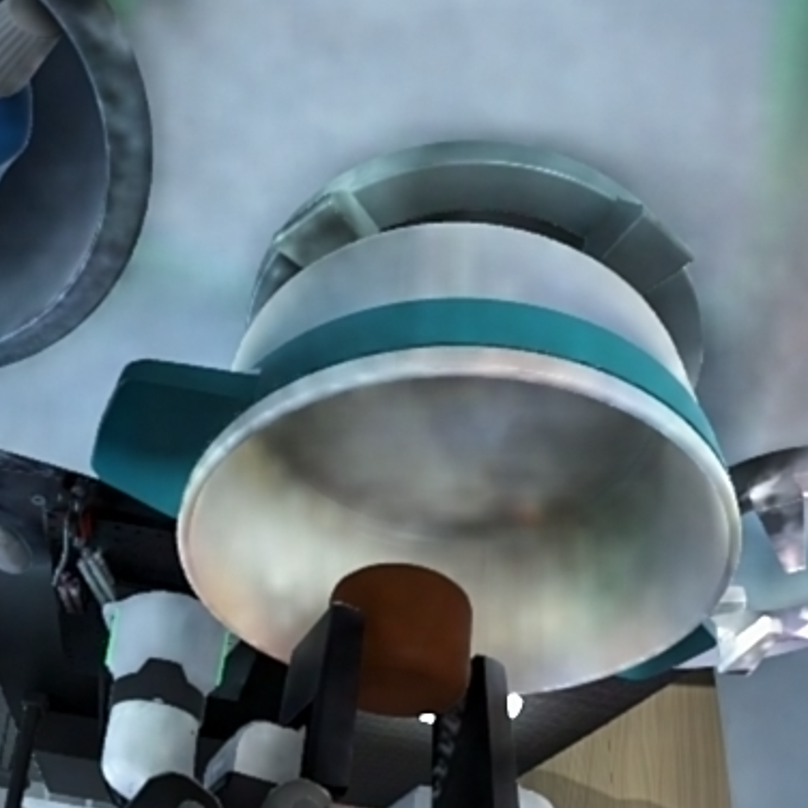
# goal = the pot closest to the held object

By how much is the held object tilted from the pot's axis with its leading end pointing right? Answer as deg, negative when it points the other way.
3.2

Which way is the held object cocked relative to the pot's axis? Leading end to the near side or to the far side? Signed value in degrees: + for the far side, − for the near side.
0.3

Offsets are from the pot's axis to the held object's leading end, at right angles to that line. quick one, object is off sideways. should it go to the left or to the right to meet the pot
to the right

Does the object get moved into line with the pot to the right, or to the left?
right

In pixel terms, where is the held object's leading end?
[402, 595]

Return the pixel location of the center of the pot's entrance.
[459, 586]

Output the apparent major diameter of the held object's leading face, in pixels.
132

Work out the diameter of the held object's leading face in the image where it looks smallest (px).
70

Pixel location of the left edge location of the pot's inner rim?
[198, 583]

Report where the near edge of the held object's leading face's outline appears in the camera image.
[400, 557]

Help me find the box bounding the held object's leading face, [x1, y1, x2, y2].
[336, 557, 468, 628]

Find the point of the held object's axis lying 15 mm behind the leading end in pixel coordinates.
[395, 657]

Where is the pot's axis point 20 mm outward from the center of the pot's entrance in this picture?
[459, 668]

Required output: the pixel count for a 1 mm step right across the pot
4.5

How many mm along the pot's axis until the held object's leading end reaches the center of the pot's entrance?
3.2 mm

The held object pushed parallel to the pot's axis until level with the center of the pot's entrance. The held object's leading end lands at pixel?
[402, 583]
